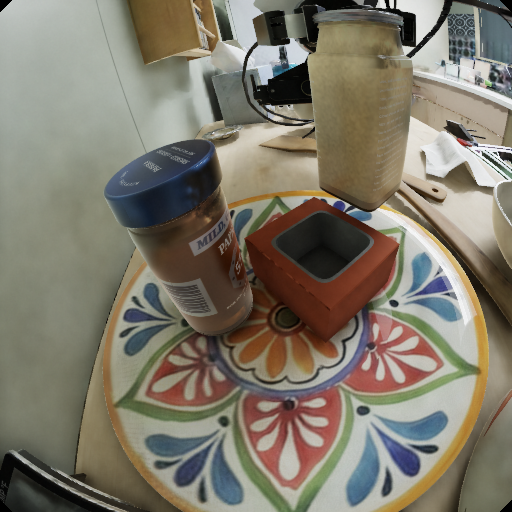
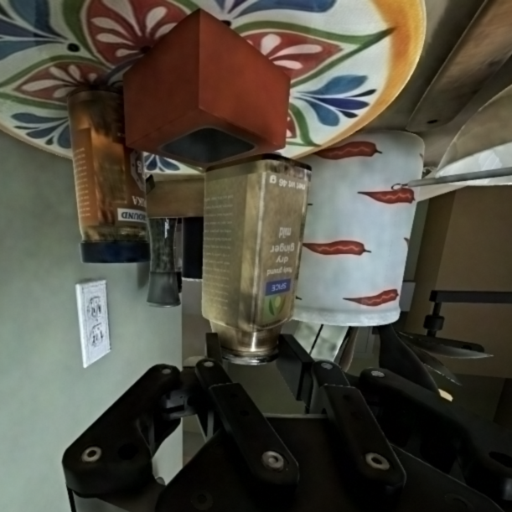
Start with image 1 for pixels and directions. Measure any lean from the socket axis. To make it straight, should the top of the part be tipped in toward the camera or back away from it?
It should be tipped 4 degrees back away from the camera.
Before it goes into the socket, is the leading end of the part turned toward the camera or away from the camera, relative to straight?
away
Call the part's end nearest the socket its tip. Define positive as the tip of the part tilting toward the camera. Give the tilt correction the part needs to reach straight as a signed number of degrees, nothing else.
4
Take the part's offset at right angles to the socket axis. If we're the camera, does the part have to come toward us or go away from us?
toward us
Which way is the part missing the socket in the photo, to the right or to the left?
It's missing it to the right.
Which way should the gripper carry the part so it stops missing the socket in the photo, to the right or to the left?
It should carry it to the left.
